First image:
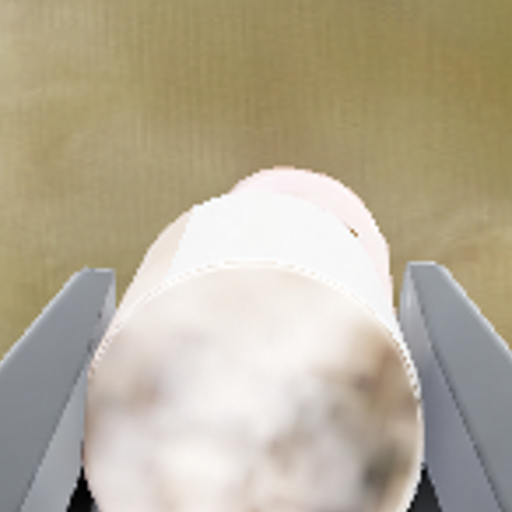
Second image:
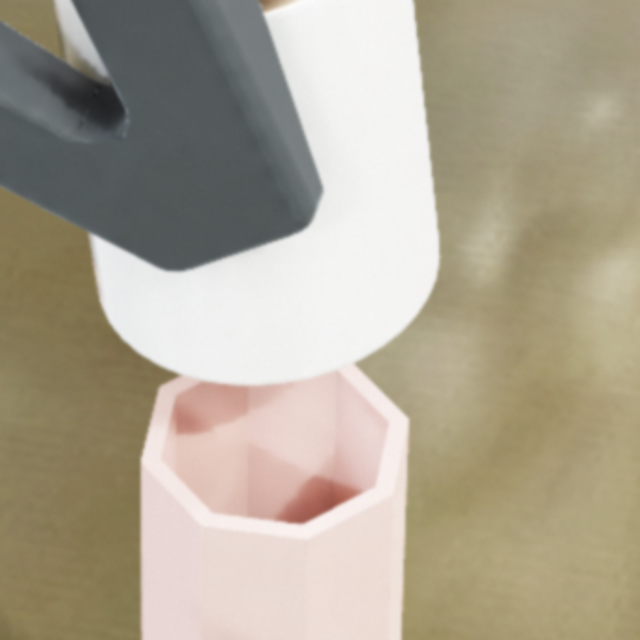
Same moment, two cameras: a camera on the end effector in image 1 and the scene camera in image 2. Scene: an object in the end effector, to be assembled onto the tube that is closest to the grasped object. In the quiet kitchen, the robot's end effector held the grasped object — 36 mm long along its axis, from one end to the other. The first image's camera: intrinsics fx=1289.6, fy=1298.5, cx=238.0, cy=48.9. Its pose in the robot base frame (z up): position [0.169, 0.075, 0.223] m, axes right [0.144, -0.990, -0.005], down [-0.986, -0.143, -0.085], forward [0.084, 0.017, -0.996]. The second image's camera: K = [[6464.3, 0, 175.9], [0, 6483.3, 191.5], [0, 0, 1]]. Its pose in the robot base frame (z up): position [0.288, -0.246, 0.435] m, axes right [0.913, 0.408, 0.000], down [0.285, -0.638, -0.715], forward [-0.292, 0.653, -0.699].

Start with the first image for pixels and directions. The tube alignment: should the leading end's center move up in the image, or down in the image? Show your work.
Leading end at (257, 318), tube at (303, 285)
Gap along the axis ≈ 12.5 mm
Pushed straight on, it lands at (256, 304)
Its miss has a component of 19.2 px down in the image
Scale that way ≈ 9.14 px/mm
Offset = 19.2 / 9.14 = 2.1 mm
Answer: up
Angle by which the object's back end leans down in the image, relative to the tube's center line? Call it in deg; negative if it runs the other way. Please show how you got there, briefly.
Leading end at (257, 318)
30 mm back along its center line: (252, 409)
If it were straight, that would be at (261, 364)
The difference has a component of 45.8 px down in the image
At about 13.05 px/mm, that's 45.8 / 13.05 = 3.5 mm
Its back end leans asin(3.5 / 30) = 7° that way, so its leading end points up in the image
Answer: 7
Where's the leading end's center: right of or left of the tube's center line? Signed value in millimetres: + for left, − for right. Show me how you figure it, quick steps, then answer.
Leading end at (257, 318), tube at (303, 285)
Gap along the axis ≈ 12.5 mm
Pushed straight on, it lands at (256, 304)
Its miss has a component of 47.5 px left
Scale that way ≈ 8.97 px/mm
Offset = 47.5 / 8.97 = 5.3 mm
Answer: 5.3
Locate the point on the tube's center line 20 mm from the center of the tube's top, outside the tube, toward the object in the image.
(313, 305)
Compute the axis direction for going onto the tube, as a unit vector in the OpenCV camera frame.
[0.01, 0.09, 1.00]
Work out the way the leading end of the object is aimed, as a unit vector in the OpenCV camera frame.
[0.03, -0.03, 1.00]
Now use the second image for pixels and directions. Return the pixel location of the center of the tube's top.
(275, 440)
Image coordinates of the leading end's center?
(268, 271)
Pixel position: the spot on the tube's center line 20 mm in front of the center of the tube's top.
(278, 254)
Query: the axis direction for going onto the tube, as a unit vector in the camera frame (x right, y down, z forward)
[0.00, 0.72, 0.70]
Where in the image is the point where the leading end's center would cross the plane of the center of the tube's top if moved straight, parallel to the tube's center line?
(267, 386)
